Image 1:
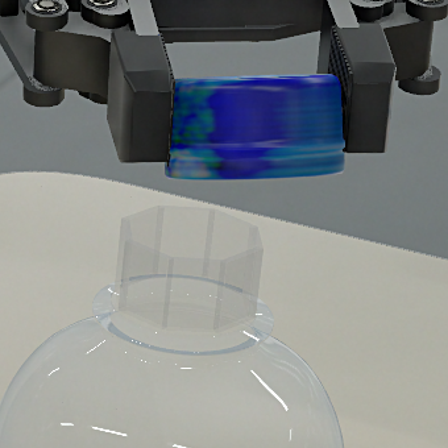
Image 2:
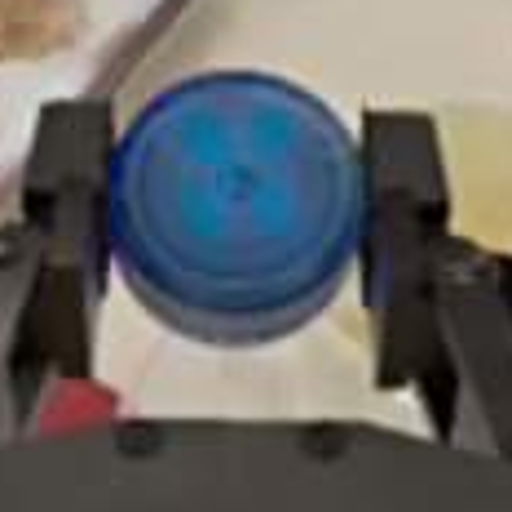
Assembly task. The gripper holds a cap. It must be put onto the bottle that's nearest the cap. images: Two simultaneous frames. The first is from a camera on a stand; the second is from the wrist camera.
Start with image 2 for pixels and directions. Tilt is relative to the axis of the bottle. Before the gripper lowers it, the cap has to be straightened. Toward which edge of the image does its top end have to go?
Left
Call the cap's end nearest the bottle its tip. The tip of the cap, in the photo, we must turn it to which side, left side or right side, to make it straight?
right
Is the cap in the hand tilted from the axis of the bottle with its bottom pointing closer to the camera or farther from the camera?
Farther
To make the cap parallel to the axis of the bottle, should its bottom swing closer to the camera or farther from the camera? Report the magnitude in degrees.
19.9° closer
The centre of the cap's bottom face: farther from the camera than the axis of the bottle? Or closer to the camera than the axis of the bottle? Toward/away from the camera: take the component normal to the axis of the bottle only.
Farther
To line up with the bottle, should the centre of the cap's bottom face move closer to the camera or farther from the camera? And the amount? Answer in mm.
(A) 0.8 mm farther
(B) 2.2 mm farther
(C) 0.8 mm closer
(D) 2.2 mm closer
D
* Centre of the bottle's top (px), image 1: [191, 233]
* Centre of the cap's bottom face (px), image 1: [255, 174]
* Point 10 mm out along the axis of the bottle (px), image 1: [197, 180]
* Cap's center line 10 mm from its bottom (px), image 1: [253, 117]
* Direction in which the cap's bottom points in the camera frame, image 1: [0.03, 1.00, 0.07]
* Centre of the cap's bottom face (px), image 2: [233, 230]
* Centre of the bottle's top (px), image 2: [310, 298]
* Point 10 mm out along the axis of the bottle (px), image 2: [309, 251]
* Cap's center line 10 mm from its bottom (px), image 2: [235, 203]
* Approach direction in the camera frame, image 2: [0.04, 0.77, 0.64]
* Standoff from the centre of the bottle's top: 12.3 mm
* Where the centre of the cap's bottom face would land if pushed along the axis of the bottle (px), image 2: [238, 288]
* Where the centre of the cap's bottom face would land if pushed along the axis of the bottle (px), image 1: [247, 239]
